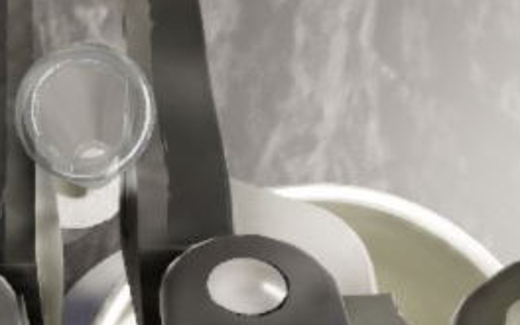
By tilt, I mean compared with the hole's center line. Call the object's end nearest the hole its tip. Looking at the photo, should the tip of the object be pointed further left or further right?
It should be pointed further left.

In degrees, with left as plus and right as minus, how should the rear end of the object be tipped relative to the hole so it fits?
-8°

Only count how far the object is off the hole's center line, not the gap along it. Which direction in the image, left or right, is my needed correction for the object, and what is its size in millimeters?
Left, 3.4 mm

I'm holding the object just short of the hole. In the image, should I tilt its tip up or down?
Down
